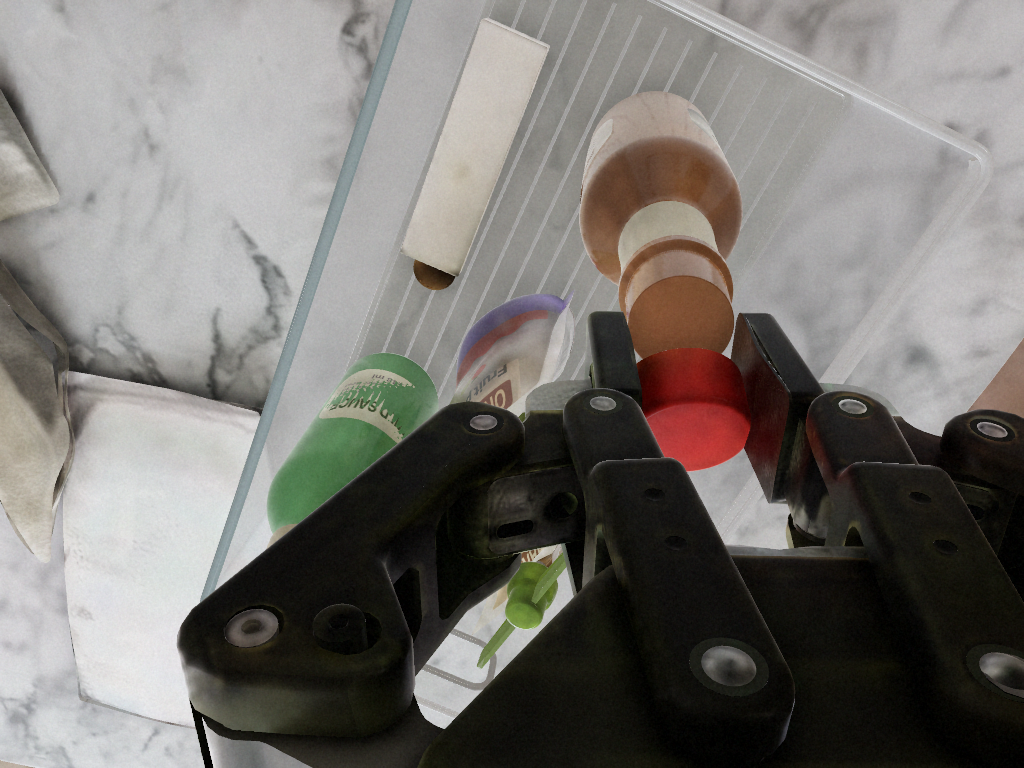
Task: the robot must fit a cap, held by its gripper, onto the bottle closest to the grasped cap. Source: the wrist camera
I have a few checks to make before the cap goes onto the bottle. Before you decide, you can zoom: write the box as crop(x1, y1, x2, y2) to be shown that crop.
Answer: crop(550, 250, 830, 530)
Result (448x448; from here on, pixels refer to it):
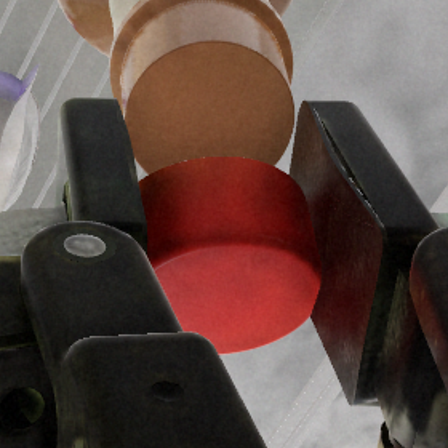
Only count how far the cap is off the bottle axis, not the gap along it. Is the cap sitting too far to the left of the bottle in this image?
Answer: Yes
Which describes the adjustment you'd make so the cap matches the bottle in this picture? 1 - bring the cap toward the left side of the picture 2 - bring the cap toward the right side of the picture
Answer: 2
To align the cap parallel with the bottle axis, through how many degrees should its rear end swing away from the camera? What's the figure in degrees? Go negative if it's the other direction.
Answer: -25
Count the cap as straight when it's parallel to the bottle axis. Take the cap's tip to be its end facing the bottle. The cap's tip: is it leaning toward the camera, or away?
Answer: toward
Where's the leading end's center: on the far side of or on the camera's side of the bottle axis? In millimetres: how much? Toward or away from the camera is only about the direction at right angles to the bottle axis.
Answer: Far side, 6.6 mm
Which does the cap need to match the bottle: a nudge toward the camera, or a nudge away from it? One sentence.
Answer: It needs a nudge toward the camera.
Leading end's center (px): (207, 221)
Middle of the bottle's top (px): (208, 121)
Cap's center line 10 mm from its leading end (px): (215, 286)
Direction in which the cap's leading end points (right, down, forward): [0.03, -0.79, 0.62]
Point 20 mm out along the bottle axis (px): (216, 185)
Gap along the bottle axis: 16.1 mm
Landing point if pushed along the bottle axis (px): (201, 167)
